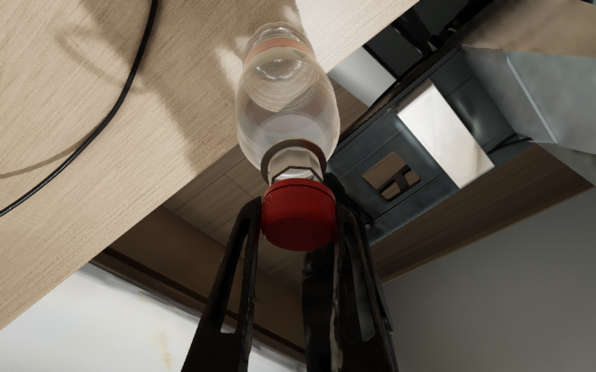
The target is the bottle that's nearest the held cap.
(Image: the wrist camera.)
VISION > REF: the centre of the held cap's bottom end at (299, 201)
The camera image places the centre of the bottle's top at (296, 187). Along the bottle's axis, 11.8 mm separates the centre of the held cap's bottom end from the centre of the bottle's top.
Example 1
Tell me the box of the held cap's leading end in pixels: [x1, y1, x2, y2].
[264, 177, 335, 220]
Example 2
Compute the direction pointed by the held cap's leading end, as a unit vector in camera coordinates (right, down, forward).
[0.06, -0.77, 0.63]
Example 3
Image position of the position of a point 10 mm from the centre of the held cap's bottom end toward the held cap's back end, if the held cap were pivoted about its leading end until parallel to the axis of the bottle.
(301, 217)
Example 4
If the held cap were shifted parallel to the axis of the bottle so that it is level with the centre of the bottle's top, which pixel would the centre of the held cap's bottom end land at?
(297, 184)
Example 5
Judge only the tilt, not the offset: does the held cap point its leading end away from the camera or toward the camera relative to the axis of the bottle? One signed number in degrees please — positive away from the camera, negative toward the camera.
-12
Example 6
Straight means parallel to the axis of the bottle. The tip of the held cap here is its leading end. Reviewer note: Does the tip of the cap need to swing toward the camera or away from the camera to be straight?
The tip needs to swing 12° away from the camera.
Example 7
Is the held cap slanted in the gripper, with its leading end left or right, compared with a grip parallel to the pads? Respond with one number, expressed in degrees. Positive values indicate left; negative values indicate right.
-1
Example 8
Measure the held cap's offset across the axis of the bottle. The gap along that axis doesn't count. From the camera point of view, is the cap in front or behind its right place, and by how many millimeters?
In front, 2 mm
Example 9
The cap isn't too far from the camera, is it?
No, it isn't.
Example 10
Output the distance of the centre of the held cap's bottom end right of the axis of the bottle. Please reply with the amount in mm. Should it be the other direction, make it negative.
1
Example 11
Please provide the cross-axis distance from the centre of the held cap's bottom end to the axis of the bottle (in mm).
2 mm
